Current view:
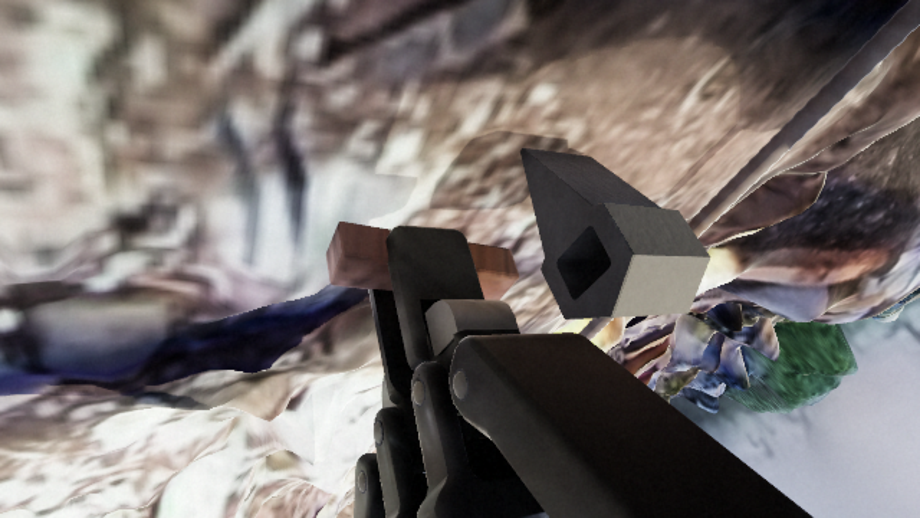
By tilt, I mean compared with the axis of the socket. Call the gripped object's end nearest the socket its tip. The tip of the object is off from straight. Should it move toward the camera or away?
away
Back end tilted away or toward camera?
away
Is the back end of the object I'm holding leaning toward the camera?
No.
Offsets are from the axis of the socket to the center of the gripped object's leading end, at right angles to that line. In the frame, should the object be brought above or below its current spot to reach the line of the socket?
Above
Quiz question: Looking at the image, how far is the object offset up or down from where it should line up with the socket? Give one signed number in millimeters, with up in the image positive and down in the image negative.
-4.2 mm
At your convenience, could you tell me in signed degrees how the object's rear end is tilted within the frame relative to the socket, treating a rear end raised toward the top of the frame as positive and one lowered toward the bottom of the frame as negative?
+6°
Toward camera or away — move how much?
13.0 mm toward the camera.
